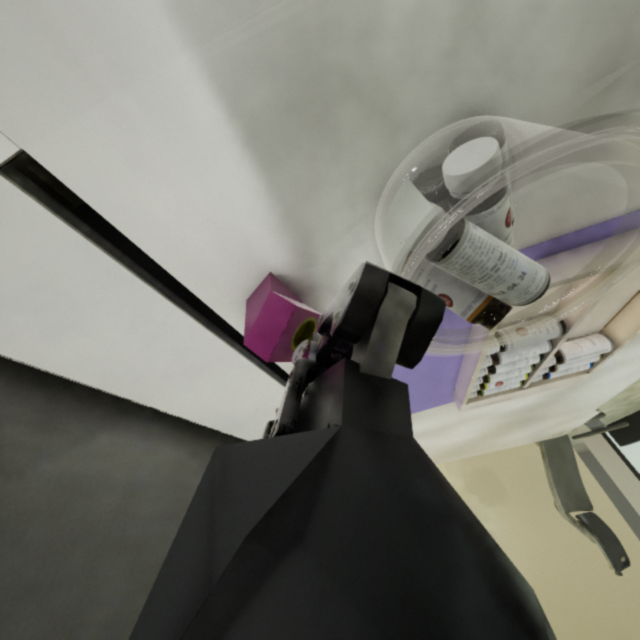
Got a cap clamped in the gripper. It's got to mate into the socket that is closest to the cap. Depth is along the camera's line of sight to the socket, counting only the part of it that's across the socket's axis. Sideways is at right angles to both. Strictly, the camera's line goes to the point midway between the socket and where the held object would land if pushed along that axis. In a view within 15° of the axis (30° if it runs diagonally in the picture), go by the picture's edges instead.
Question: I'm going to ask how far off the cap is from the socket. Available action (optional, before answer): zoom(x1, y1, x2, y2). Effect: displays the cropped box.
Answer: zoom(230, 280, 340, 390)
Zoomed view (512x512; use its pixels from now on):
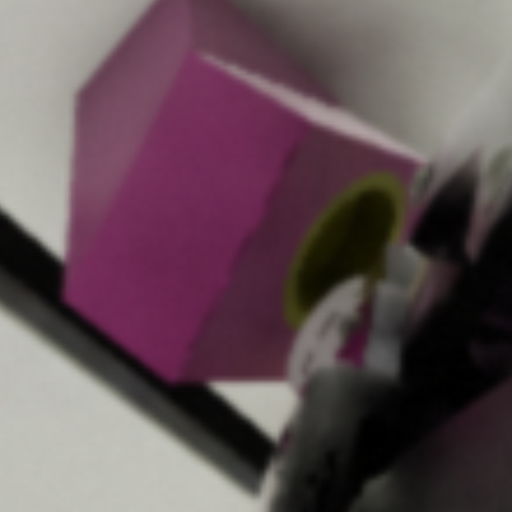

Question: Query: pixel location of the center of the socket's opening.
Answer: [347, 253]

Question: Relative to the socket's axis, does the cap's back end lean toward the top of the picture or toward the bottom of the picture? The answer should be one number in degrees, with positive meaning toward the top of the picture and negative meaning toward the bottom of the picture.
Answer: +1

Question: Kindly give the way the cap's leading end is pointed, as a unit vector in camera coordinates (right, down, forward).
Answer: [-0.77, -0.44, 0.46]

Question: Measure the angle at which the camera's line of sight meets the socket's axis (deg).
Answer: 63

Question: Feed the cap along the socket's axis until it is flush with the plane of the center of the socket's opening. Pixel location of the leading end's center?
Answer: [300, 313]

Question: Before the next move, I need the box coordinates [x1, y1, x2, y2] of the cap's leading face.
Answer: [286, 276, 378, 396]

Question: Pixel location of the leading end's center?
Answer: [334, 337]

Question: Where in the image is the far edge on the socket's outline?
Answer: [373, 273]

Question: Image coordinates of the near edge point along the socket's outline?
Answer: [318, 232]
